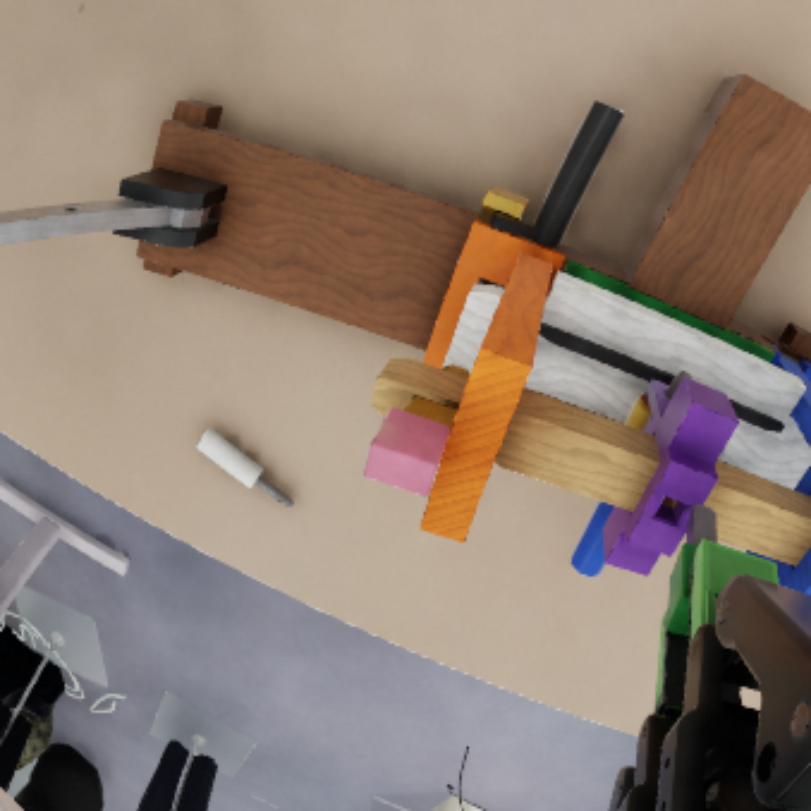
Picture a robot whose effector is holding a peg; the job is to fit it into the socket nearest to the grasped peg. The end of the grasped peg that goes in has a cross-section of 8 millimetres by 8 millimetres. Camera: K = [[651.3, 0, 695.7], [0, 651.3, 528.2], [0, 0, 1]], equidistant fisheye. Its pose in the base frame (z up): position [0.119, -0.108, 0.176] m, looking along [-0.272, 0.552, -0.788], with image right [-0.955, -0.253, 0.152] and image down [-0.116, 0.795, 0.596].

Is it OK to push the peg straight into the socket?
Not yet. Tilt the peg's rear end 9 degrees right, pivoting on its leading end. Turn it 11 degrees clockwise, as seen from its rear end. Move the peg 10.0 mm left. Then guide it straight in.
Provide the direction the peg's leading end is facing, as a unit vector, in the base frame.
[-0.15, -0.04, -0.99]
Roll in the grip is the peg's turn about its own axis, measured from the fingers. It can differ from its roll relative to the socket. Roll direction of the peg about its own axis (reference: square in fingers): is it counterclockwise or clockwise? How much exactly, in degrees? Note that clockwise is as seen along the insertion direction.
Unclear from this view: probably between 1 degree counterclockwise and 31 degrees counterclockwise. I'd look again from closer, or from another side.
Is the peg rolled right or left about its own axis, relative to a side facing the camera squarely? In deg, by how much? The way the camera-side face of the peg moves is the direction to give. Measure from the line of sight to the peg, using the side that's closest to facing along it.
Hard to tell from this view: probably between 5 degrees left and 25 degrees right. A closer look or another angle would help.
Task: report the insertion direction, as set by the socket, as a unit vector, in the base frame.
[0.00, 0.00, -1.00]
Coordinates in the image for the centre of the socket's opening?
[671, 511]
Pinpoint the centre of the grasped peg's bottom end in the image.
[701, 510]
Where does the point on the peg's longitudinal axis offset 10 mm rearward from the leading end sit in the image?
[701, 528]
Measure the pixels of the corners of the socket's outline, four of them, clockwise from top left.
[665, 496], [689, 505], [677, 526], [653, 518]
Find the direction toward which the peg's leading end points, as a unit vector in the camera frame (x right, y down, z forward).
[0.01, -0.61, 0.80]
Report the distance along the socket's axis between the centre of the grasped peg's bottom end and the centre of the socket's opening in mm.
3.6 mm
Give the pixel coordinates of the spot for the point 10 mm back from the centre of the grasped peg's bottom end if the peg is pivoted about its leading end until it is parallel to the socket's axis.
[706, 528]
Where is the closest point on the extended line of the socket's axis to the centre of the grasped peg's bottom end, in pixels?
[672, 517]
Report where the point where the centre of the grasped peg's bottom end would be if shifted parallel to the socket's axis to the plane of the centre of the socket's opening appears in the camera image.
[699, 504]
